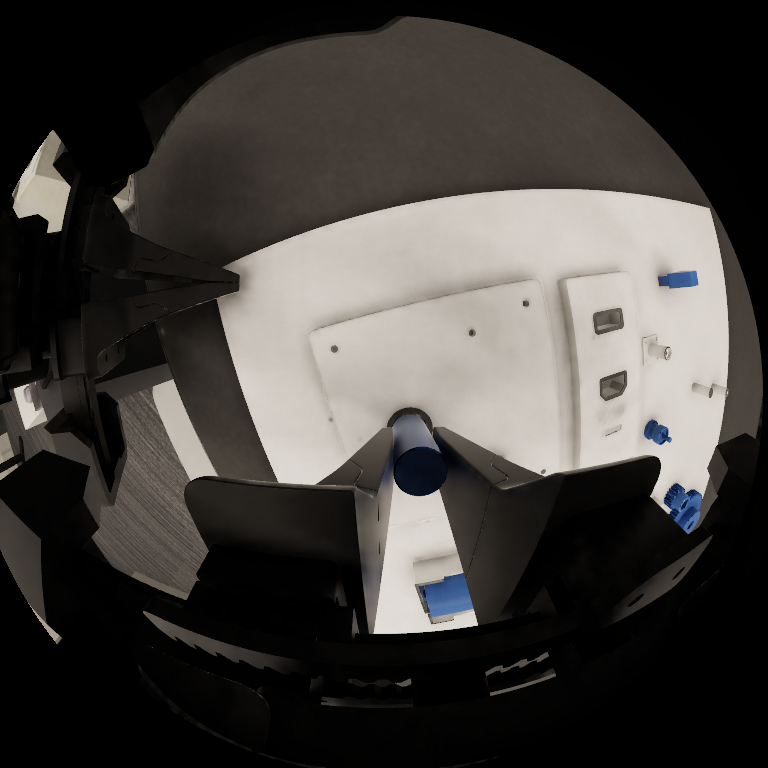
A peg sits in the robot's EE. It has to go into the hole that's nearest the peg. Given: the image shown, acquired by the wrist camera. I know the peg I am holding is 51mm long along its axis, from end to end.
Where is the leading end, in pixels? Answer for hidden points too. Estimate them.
(409, 431)
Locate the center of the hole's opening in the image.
(409, 429)
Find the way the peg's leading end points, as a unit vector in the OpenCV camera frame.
[0.01, -0.09, 1.00]
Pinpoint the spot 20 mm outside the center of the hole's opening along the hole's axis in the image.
(412, 448)
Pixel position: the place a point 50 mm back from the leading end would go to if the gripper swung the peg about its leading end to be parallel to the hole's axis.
(417, 494)
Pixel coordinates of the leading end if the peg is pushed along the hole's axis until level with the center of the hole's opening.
(409, 429)
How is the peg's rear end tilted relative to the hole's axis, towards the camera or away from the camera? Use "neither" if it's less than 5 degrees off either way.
towards
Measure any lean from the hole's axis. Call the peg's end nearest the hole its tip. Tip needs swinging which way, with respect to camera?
Toward the camera.
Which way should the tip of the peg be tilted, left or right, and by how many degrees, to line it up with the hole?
Right, 2 degrees
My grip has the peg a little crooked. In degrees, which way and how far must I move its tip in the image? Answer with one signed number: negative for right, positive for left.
-2°
